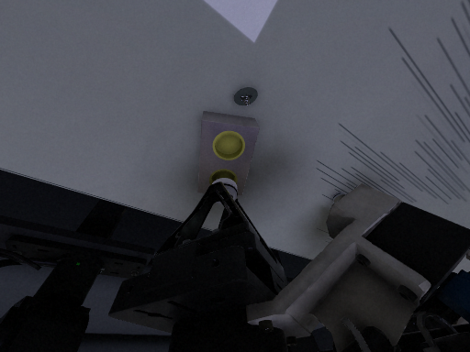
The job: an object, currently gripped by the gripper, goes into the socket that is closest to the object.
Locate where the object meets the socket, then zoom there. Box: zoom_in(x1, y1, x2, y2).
zoom_in(180, 120, 280, 220)
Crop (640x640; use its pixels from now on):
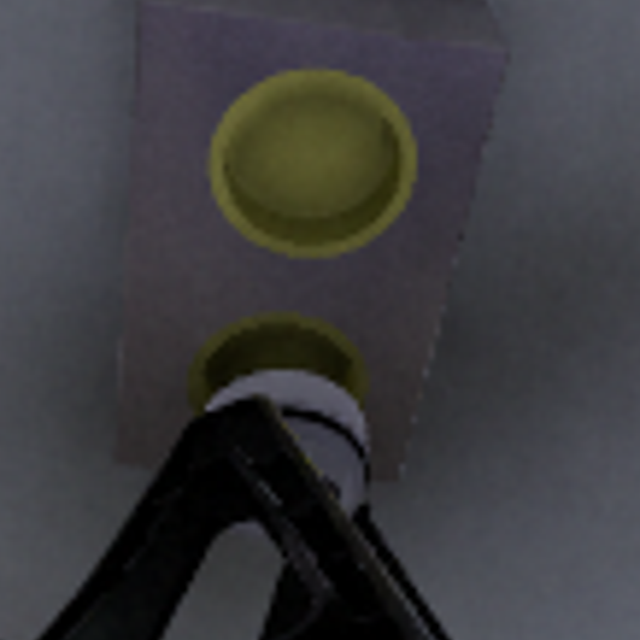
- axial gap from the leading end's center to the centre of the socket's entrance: 20.1 mm
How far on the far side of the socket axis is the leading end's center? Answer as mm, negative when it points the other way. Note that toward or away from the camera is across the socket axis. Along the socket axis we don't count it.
-6.3
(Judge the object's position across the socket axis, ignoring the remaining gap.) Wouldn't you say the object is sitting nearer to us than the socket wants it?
Yes
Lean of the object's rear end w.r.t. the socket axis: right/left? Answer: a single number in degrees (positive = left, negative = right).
1.5
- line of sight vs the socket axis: 38.3°
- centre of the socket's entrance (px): (278, 387)
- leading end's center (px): (282, 433)
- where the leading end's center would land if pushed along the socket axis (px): (278, 359)
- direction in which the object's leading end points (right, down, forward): [-0.06, -0.61, 0.79]
